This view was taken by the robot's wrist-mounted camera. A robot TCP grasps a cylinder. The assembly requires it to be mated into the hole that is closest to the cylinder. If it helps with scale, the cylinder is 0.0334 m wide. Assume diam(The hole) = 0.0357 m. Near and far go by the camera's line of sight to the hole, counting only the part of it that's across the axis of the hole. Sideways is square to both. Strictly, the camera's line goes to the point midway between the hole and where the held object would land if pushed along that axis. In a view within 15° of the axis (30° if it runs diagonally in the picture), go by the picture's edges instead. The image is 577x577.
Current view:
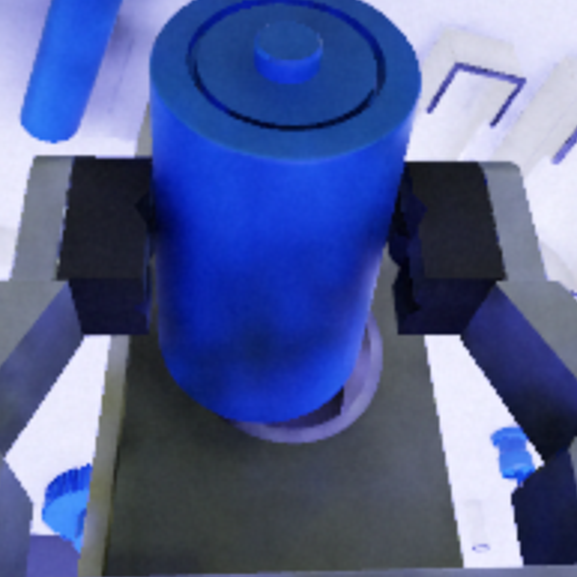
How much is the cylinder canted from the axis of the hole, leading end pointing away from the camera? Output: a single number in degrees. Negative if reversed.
5

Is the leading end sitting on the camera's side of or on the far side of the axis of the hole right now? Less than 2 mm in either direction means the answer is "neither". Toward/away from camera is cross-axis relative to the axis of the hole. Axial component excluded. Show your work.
Leading end at [260, 325], hole at [278, 329]
Gap along the axis ≈ 11.6 mm
Pushed straight in, it lands at [242, 361]
Its miss has a component of 46.4 px towards the camera
Scale that way ≈ 4.97 px/mm
Offset = 46.4 / 4.97 = 9.3 mm
Final answer: camera's side

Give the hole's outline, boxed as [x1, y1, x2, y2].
[181, 246, 371, 429]
